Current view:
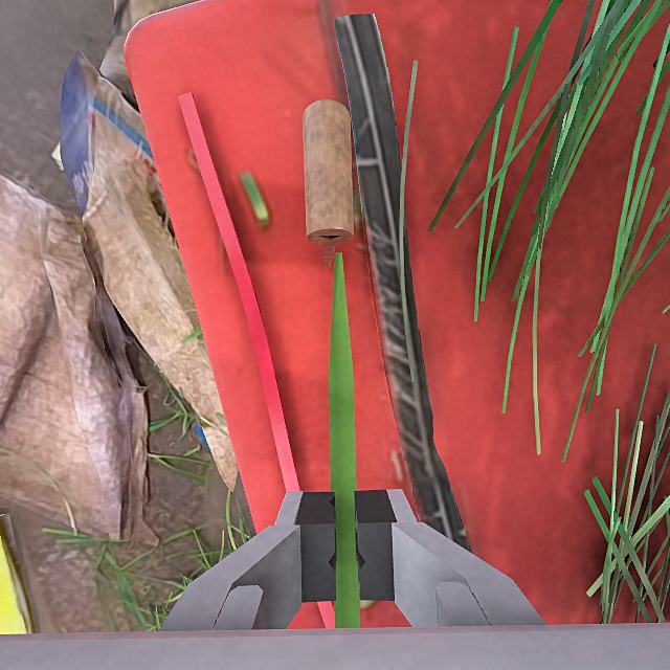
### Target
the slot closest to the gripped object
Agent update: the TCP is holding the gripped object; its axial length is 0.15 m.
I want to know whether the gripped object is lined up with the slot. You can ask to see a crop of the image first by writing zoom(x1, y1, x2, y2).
zoom(280, 200, 410, 330)
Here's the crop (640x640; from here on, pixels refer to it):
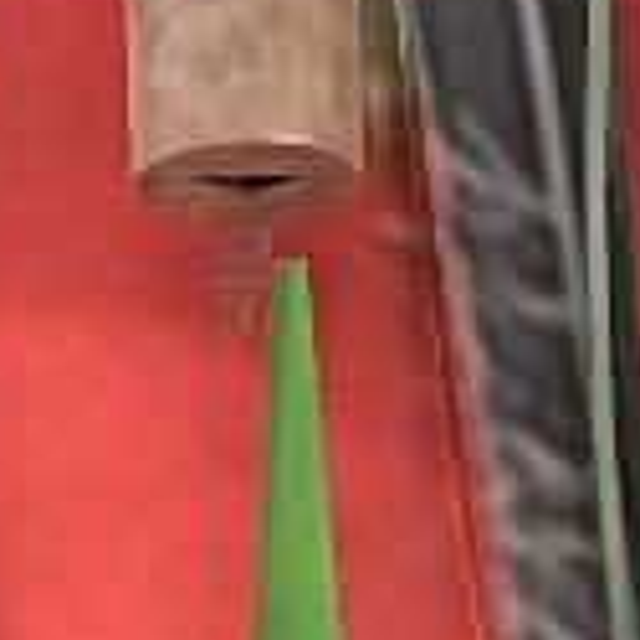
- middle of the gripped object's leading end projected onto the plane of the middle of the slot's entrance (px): [284, 161]
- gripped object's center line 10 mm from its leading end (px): [292, 419]
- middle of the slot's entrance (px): [248, 185]
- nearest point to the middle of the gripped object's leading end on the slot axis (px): [251, 280]
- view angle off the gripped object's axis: 70 deg
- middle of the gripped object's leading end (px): [287, 261]

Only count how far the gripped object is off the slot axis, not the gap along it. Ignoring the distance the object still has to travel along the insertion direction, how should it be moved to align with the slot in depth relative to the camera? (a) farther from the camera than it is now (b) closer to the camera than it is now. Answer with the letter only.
a

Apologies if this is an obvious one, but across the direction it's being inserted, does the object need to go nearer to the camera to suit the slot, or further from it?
further
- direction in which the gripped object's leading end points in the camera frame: [-0.03, -1.00, 0.04]

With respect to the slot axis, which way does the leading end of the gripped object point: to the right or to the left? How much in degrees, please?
0 deg
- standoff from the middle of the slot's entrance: 6.2 mm
